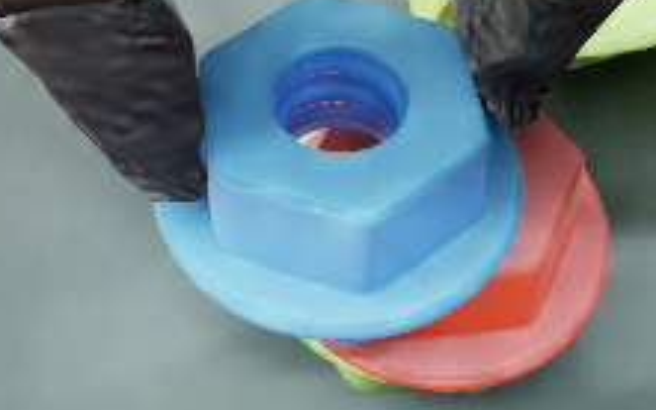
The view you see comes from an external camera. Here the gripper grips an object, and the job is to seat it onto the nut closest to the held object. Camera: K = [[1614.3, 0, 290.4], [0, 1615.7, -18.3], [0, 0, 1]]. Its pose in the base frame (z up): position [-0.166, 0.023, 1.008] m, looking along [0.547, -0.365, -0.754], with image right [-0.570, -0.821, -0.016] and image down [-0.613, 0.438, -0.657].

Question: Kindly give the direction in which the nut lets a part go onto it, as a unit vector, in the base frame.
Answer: [0.00, 0.00, -1.00]
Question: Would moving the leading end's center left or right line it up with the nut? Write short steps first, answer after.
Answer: Leading end at [338, 187], nut at [445, 166]
Gap along the axis ≈ 1.4 mm
Pushed straight on, it lands at [337, 195]
Its miss has a component of 105.8 px left
Scale that way ≈ 10.49 px/mm
Offset = 105.8 / 10.49 = 10.1 mm
Answer: right
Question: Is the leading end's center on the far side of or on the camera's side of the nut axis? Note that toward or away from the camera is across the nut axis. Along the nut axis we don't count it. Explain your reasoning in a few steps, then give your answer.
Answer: Leading end at [338, 187], nut at [445, 166]
Gap along the axis ≈ 1.4 mm
Pushed straight on, it lands at [337, 195]
Its miss has a component of 36.6 px towards the camera
Scale that way ≈ 8.73 px/mm
Offset = 36.6 / 8.73 = 4.2 mm
Answer: camera's side
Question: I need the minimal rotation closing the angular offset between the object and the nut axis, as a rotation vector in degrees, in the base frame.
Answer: [-2, -3, 0]
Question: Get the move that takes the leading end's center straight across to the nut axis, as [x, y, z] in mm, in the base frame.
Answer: [-3.2, -10.4, 0.0]
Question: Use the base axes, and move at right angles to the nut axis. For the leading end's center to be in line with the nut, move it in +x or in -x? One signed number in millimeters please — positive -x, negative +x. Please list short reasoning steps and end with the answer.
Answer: Move right ≈ 10.1 mm, along [-0.64, -0.77, 0.00]
Move away from the camera ≈ 4.2 mm, along [0.77, -0.64, 0.00]
x: 10.1 × -0.64 + 4.2 × 0.77 = -3.2 mm
Answer: 3.2
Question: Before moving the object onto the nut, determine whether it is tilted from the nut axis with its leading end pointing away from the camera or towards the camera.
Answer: towards
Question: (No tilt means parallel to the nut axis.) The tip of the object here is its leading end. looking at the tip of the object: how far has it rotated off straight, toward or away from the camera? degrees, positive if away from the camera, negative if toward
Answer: -4°
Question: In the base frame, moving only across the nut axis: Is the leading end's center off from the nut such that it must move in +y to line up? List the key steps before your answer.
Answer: Move right ≈ 10.1 mm, along [-0.64, -0.77, 0.00]
Move away from the camera ≈ 4.2 mm, along [0.77, -0.64, 0.00]
y: 10.1 × -0.77 + 4.2 × -0.64 = -10.5 mm
Answer: no
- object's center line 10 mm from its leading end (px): [339, 119]
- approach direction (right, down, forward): [0.02, 0.66, 0.75]
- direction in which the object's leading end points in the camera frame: [0.01, 0.70, 0.71]
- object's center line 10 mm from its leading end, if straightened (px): [338, 124]
